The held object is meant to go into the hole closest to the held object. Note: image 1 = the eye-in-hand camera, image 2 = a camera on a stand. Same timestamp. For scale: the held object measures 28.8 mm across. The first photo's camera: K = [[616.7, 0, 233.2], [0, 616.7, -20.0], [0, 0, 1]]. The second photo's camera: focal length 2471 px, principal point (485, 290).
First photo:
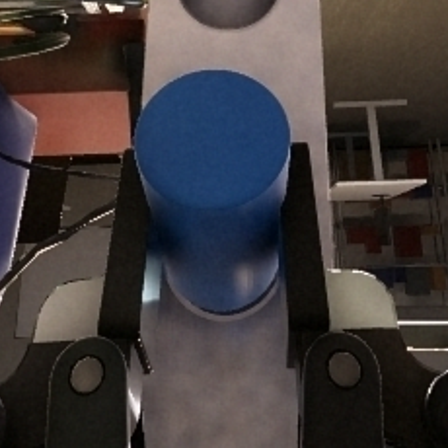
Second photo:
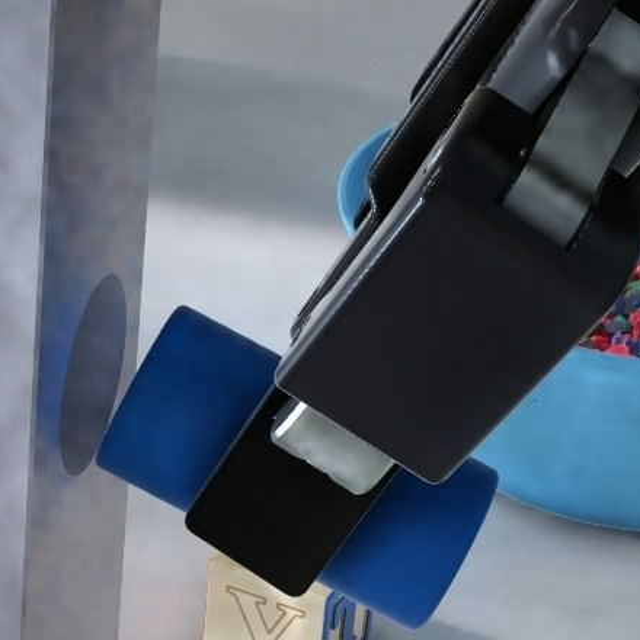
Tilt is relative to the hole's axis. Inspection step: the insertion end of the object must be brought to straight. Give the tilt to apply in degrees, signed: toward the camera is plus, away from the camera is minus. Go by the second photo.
-10.9°

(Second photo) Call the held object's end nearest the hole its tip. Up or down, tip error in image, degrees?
Up 17.0°

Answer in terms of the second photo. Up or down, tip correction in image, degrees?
Down 17.0°

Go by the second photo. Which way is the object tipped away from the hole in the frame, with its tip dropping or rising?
rising
